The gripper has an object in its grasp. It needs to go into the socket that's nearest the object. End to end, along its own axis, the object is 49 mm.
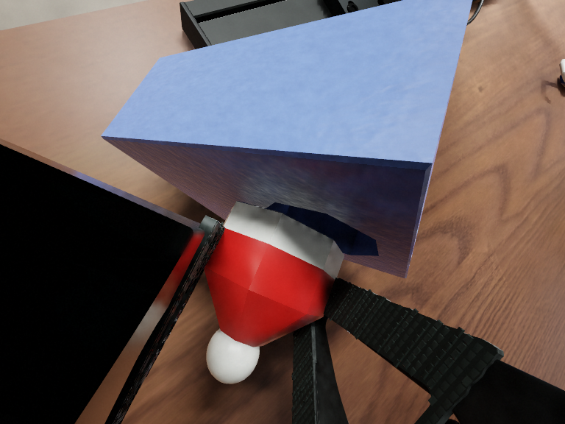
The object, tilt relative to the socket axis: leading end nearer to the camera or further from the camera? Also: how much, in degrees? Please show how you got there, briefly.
If it were straight, the object would be seen about 78° from end-on
It's seen about 79° from end-on
Its back end leans 79 - 78 = 1° further from the camera, so its leading end points nearer to the camera
Answer: nearer, 1 degree

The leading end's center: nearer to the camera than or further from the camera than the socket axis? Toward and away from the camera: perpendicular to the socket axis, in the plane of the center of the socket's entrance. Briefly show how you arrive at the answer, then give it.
Leading end at (285, 230), socket at (318, 232)
Gap along the axis ≈ 4.4 mm
Pushed straight in, it lands at (290, 219)
Its miss has a component of 1.8 px nearer to the camera
Scale that way ≈ 0.71 px/mm
Offset = 1.8 / 0.71 = 2.5 mm
Answer: nearer

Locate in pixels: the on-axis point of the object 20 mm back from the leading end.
(262, 285)

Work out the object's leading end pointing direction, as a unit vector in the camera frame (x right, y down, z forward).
[0.39, -0.88, 0.26]

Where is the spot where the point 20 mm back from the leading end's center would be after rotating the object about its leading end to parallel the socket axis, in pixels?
(262, 285)
